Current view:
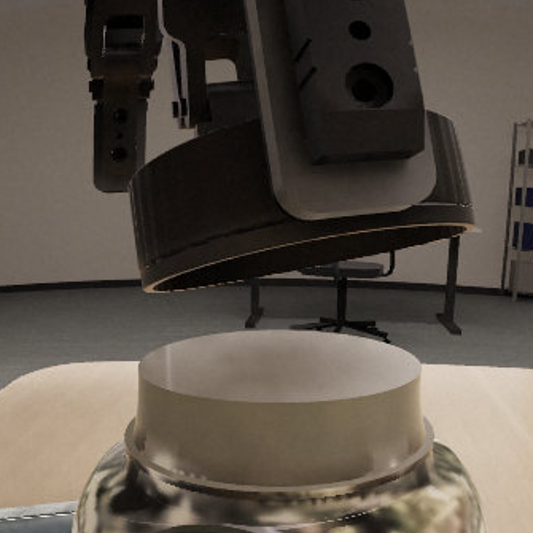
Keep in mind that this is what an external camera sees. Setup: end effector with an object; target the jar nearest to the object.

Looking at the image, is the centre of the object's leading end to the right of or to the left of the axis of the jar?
Right
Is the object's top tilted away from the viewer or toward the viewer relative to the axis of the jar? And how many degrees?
Away, 10 deg
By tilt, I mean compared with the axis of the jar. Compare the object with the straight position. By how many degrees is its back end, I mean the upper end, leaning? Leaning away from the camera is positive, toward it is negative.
+10°
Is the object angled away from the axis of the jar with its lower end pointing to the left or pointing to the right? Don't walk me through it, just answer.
Right
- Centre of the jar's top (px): (279, 358)
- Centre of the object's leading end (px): (309, 257)
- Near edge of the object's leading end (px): (307, 240)
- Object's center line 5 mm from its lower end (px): (304, 232)
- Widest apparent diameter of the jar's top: 284 px
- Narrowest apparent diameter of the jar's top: 73 px
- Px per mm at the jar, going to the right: 5.1
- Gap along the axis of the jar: 19.6 mm
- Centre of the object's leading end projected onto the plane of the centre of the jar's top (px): (307, 357)
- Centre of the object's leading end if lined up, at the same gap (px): (281, 257)
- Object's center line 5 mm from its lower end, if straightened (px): (310, 231)
